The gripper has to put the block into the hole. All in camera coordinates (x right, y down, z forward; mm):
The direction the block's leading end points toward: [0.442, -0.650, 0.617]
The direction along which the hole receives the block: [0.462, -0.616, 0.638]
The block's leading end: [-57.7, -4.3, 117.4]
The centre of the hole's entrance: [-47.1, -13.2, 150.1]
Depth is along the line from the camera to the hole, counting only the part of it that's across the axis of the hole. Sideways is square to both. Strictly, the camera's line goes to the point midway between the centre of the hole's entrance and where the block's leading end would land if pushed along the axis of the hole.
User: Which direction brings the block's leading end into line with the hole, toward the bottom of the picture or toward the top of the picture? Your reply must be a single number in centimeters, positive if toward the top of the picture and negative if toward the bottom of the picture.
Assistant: -0.9
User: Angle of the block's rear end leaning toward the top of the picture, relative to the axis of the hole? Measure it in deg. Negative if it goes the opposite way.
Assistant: -2
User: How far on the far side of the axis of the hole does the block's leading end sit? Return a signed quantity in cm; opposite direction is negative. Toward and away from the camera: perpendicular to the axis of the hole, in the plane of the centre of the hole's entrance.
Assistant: -1.4
